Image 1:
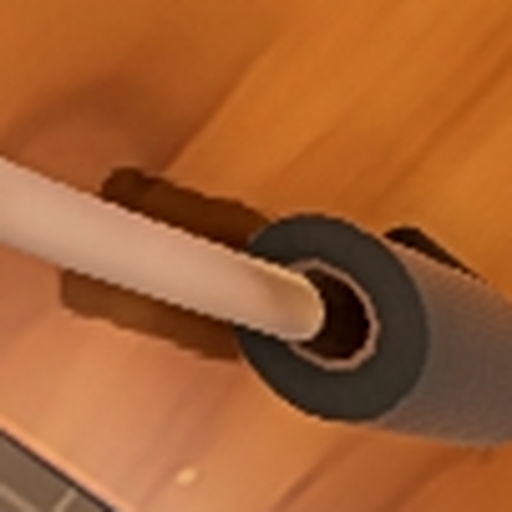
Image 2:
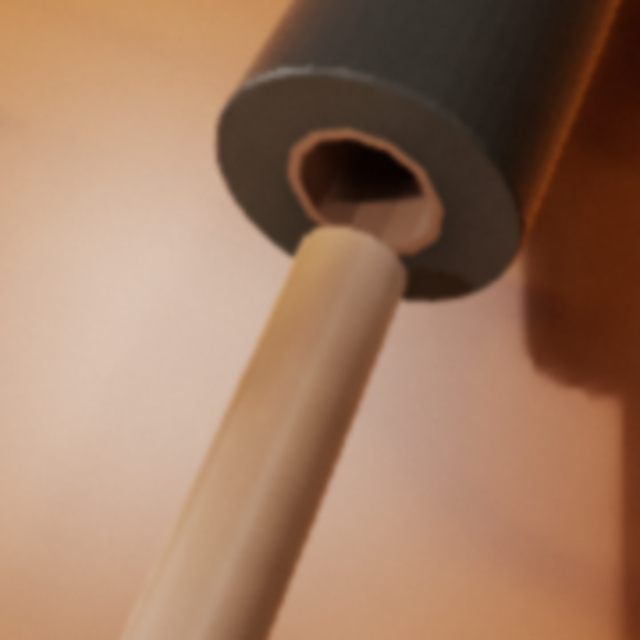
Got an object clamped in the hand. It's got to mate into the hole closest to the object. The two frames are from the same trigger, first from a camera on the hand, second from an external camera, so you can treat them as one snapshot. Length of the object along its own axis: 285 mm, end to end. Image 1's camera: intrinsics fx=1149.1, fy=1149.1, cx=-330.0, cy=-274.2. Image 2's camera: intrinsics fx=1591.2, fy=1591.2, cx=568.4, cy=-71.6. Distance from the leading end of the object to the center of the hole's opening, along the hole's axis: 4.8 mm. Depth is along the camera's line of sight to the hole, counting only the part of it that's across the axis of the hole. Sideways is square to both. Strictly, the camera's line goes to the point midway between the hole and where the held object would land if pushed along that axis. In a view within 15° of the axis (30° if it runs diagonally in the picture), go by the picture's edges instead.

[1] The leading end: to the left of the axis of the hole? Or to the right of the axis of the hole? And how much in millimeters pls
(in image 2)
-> right, 2 mm
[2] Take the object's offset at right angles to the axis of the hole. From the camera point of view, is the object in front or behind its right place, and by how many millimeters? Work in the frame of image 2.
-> Behind, 1 mm
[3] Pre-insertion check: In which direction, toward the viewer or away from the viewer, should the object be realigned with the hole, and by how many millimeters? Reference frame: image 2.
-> Toward the viewer, 1 mm
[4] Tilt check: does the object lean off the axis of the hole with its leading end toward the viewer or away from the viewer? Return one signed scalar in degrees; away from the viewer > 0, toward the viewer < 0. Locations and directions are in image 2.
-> -3
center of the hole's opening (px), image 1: (321, 313)
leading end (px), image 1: (291, 305)
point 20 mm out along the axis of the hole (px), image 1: (260, 293)
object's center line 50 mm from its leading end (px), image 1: (85, 237)
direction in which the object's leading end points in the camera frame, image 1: [0.76, 0.41, 0.51]
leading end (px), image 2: (356, 258)
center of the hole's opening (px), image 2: (364, 194)
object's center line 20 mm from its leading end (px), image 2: (254, 492)
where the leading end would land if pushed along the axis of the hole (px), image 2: (379, 211)
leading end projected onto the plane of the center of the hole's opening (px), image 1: (305, 310)
